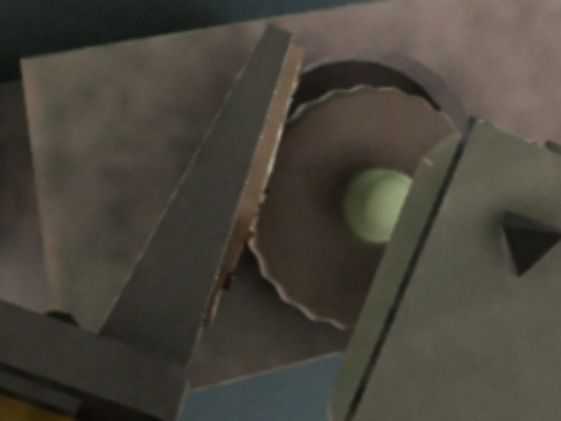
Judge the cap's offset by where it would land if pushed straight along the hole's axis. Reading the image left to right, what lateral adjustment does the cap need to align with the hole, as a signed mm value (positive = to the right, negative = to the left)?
+2 mm

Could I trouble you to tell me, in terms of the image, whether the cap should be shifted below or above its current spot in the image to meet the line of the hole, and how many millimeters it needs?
Above, 6 mm

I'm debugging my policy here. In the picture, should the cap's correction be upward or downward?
Upward

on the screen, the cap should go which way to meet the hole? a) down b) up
b
